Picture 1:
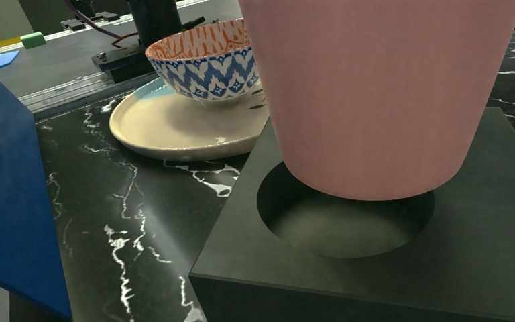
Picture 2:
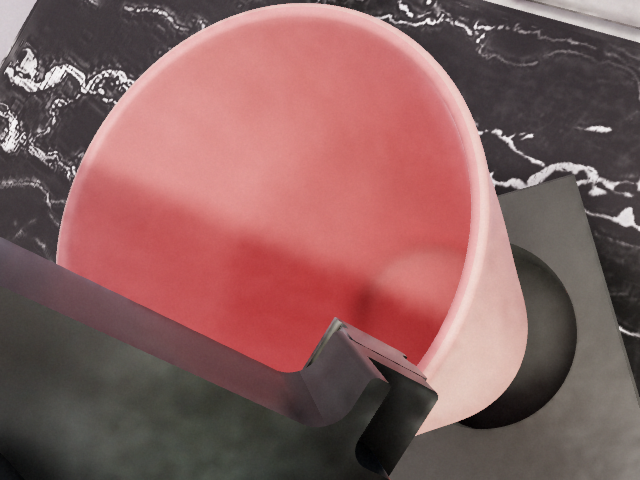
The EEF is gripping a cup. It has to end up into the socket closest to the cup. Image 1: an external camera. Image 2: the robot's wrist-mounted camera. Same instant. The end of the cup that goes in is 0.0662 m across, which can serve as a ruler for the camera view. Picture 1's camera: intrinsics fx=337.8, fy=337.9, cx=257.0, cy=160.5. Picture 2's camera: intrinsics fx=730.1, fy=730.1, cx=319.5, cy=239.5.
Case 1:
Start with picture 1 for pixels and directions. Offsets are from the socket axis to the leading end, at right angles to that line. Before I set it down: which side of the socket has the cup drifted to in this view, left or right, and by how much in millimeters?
Right, 10 millimeters
